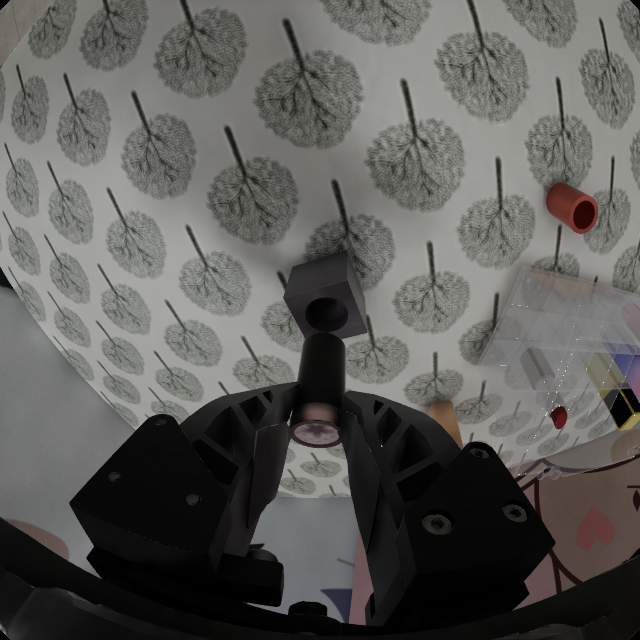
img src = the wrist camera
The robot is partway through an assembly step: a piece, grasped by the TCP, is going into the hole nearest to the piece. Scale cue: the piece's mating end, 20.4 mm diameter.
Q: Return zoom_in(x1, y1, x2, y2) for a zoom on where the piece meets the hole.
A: zoom_in(250, 240, 450, 440)
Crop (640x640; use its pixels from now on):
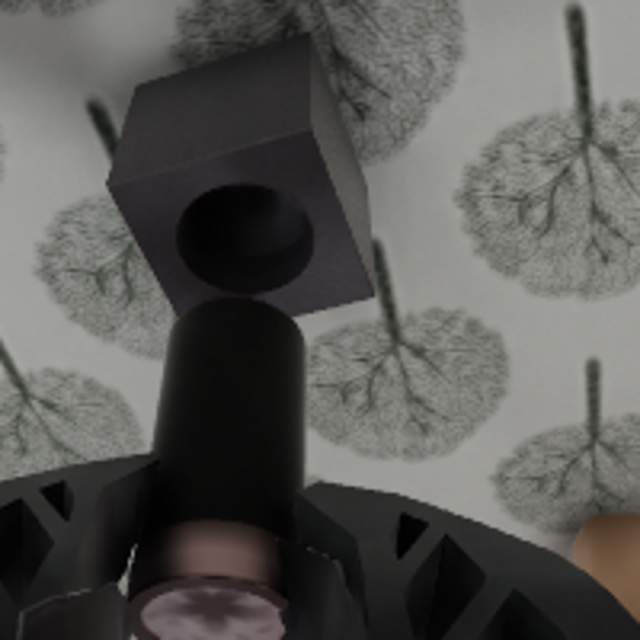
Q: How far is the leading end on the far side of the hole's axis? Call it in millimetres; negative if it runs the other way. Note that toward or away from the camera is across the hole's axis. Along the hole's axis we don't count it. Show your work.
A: Leading end at (236, 349), hole at (245, 241)
Gap along the axis ≈ 19.9 mm
Pushed straight in, it lands at (244, 263)
Its miss has a component of 22.4 px further from the camera
Scale that way ≈ 4.9 px/mm
Offset = 22.4 / 4.9 = 4.6 mm
So: 4.6
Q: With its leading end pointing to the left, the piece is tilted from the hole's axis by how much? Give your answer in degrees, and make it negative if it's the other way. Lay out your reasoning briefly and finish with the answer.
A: Leading end at (236, 349)
30 mm back along its center line: (223, 515)
If it were straight, that would be at (221, 514)
The difference has a component of 2.3 px to the right
At about 8.03 px/mm, that's 2.3 / 8.03 = 0.3 mm
Its back end leans asin(0.3 / 30) = 1° that way, so its leading end points to the left
So: 1
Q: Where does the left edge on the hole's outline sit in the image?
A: (176, 235)
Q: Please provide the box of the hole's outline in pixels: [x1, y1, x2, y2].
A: [176, 184, 314, 293]
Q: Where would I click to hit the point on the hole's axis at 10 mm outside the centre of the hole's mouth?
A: (241, 281)
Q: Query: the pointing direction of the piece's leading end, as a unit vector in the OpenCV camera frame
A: [0.06, -0.63, 0.78]
